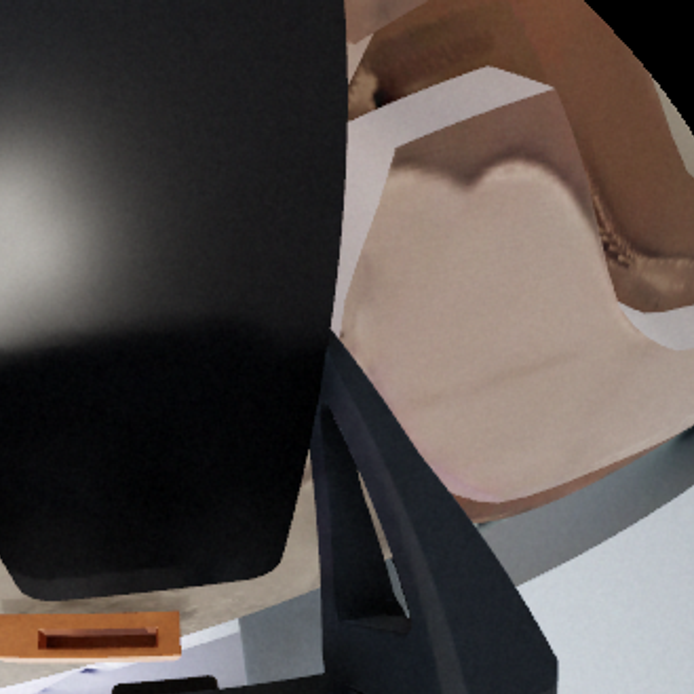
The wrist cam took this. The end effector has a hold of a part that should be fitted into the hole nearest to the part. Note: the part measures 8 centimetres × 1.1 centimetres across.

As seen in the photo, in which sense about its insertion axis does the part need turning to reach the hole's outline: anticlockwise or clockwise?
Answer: clockwise
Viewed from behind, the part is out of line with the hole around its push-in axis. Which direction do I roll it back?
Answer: Clockwise
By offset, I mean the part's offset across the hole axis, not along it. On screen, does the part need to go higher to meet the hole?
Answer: Yes
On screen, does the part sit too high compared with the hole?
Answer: No
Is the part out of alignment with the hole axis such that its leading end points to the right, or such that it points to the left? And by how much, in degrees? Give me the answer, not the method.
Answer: Right, 5.1°
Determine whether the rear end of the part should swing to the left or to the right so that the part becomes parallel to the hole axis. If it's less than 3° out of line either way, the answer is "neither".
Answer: Right
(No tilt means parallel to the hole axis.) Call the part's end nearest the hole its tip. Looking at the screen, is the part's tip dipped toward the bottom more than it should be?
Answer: Yes
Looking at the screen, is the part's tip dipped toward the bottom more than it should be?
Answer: Yes
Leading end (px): [150, 576]
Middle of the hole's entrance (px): [97, 638]
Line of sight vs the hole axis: 9.2°
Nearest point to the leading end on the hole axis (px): [52, 560]
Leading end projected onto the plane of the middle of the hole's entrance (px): [143, 646]
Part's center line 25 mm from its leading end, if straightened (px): [152, 552]
